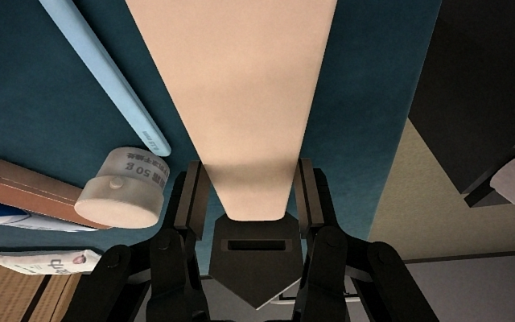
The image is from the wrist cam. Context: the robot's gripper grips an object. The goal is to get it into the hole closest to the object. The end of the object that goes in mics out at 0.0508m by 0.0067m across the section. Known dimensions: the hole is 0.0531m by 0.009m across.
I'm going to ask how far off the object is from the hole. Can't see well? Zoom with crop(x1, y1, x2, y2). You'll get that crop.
crop(100, 0, 410, 310)
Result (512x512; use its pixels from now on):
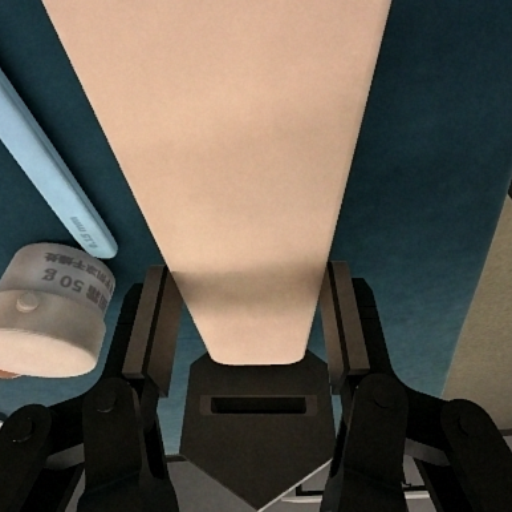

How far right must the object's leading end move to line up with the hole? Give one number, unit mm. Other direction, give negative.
-2.3

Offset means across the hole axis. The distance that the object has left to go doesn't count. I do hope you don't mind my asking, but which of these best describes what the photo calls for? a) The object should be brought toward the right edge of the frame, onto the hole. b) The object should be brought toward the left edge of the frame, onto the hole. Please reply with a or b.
b

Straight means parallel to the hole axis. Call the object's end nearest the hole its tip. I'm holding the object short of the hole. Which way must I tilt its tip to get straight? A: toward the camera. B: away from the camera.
A

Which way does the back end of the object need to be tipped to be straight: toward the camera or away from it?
The back end needs to be tipped away from the camera.

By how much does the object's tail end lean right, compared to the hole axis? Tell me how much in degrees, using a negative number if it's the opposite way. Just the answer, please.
-1

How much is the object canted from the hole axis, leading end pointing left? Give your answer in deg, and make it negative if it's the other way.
-1

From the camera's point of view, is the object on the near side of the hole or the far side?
The far side.

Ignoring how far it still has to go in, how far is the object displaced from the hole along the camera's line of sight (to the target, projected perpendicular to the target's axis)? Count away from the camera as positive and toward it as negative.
+22.4 mm

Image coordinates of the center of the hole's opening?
(258, 405)

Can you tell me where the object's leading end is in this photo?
(258, 359)

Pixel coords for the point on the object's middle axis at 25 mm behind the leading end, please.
(256, 344)

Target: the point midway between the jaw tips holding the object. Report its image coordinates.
(249, 287)

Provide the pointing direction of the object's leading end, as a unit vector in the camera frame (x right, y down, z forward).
[0.03, 0.54, 0.84]

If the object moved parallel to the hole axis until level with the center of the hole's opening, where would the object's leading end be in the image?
(258, 365)
